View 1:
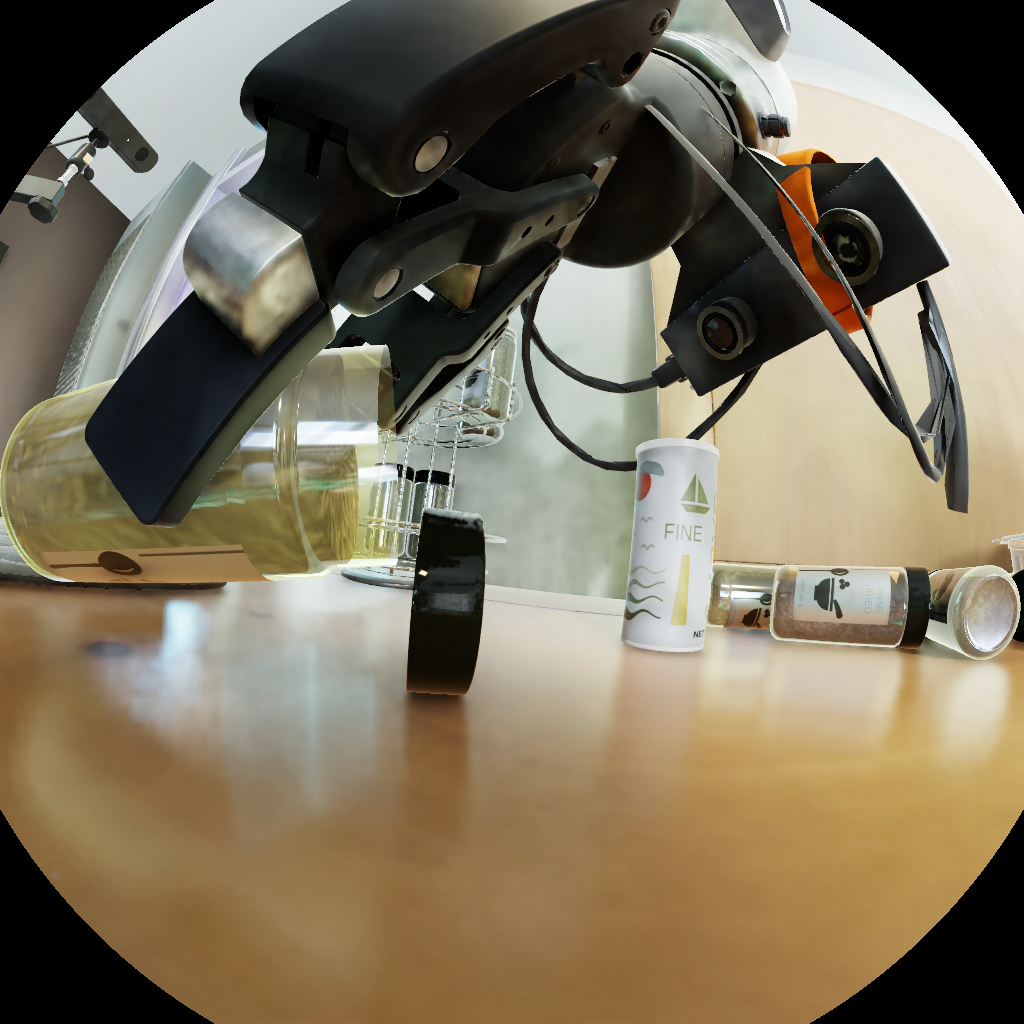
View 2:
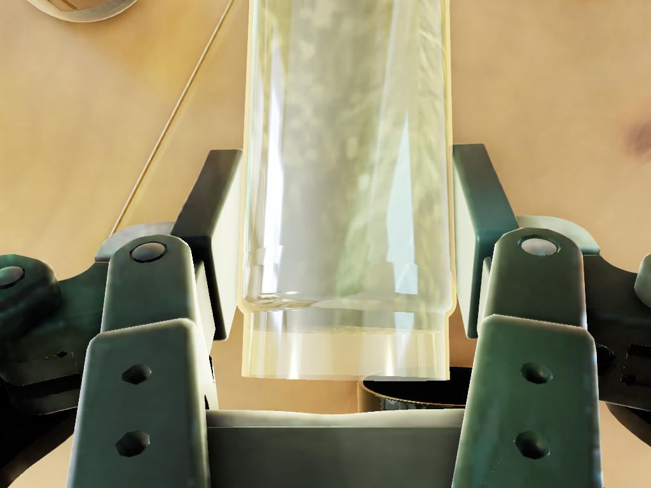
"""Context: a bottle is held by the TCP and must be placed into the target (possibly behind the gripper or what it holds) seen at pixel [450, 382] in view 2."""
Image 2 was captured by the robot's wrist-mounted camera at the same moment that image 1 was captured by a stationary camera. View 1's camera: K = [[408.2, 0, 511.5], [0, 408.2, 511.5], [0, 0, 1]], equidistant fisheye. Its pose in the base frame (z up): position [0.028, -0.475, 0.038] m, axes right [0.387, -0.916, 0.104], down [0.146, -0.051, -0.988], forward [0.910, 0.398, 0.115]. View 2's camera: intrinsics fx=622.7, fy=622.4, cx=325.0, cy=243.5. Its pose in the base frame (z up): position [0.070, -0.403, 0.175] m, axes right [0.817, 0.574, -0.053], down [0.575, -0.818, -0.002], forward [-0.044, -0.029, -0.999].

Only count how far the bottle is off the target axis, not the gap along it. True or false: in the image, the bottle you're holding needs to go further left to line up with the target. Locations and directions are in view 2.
False
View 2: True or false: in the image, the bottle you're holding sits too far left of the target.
True
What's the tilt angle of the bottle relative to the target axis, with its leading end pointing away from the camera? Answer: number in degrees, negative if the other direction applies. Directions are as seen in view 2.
-10.3
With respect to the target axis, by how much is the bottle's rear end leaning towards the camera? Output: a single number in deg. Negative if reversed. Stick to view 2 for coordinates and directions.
-10.3
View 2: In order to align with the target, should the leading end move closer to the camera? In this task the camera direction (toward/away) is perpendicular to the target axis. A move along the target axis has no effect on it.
No
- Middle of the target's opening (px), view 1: (413, 598)
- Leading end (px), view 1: (390, 455)
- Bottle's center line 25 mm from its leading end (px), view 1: (262, 464)
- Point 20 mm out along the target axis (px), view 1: (331, 588)
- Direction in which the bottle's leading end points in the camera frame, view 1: [0.98, -0.06, 0.21]
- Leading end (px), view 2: (345, 377)
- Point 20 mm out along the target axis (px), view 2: (449, 298)
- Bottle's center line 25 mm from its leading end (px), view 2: (346, 250)
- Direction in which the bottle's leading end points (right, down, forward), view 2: [-0.02, 0.98, -0.18]
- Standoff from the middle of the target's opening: 7.0 mm
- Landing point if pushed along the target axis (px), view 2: (345, 413)
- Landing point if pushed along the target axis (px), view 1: (427, 460)
